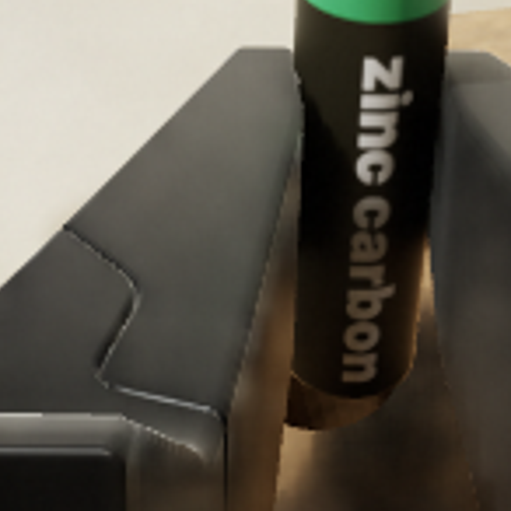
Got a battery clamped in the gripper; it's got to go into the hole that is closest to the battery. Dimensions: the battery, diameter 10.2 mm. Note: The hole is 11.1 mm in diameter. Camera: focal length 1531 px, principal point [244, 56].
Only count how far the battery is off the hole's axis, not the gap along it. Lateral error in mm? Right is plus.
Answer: 2 mm
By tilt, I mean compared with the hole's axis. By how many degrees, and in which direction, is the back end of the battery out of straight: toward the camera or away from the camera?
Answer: 9°, toward the camera
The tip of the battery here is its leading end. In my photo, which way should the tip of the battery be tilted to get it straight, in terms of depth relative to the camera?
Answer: Toward the camera
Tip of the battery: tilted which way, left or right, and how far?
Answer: 13° to the left
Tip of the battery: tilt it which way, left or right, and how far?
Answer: 13° to the right
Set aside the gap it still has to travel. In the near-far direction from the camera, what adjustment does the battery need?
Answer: Move it farther from the camera.
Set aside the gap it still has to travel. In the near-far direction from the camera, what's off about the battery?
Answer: It's too near the camera.
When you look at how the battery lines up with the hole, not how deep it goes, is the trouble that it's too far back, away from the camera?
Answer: No
